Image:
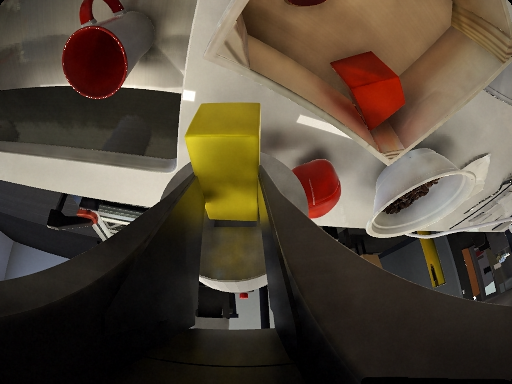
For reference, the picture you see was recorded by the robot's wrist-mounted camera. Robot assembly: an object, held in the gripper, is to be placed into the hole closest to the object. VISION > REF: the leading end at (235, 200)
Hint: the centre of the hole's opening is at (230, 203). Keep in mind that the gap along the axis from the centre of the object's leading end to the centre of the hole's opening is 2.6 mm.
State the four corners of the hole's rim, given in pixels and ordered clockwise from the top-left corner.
(207, 183), (256, 182), (258, 226), (202, 227)
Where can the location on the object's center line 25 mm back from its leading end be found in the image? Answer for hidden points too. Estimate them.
(231, 173)
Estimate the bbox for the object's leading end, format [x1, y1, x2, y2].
[208, 182, 259, 221]
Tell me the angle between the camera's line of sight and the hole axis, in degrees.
31
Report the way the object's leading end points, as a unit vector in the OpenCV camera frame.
[0.01, 0.62, 0.78]
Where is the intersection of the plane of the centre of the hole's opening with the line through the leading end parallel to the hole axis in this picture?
(235, 203)
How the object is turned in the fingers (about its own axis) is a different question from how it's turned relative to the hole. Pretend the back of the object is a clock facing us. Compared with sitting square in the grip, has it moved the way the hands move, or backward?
It has moved the way the hands move, 5°.
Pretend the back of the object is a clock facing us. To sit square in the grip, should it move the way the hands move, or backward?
It should move backward, 5°.
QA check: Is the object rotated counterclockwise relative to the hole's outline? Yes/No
No
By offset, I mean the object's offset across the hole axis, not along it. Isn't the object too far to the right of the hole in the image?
Yes
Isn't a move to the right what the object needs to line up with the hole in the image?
No
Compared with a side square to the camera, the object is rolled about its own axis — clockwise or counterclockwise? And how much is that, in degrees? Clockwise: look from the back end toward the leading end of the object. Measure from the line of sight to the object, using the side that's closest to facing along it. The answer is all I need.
13° clockwise
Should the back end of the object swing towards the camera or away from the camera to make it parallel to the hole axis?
Towards
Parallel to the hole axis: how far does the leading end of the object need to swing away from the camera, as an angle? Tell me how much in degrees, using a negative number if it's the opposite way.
5
